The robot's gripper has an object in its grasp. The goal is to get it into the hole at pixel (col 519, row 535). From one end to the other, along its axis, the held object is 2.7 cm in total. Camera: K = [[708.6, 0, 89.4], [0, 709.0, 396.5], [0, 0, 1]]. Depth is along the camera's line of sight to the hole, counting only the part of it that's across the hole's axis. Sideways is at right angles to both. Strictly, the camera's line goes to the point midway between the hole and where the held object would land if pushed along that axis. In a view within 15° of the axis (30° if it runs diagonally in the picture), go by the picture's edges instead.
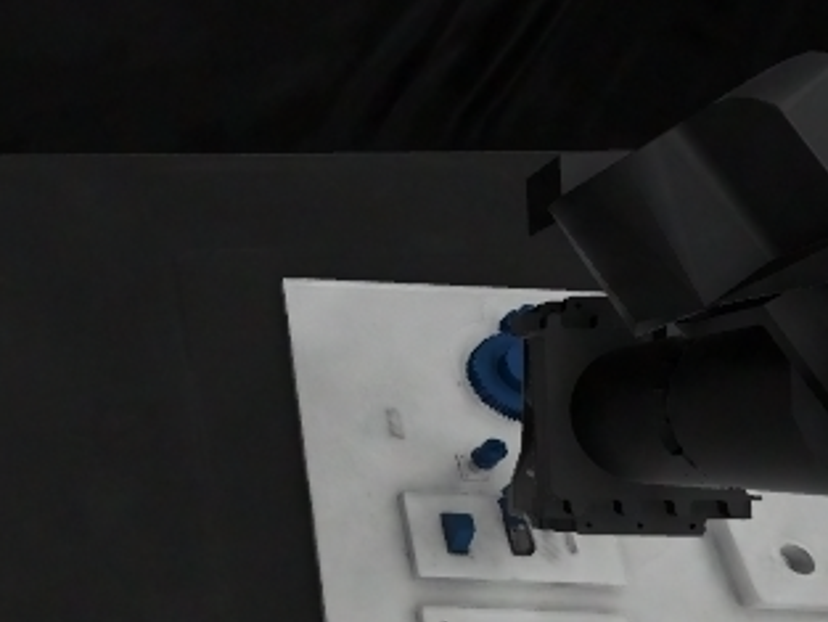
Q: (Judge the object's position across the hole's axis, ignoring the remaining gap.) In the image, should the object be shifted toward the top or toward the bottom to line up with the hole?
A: Toward the bottom
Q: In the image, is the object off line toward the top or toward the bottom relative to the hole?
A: Toward the top
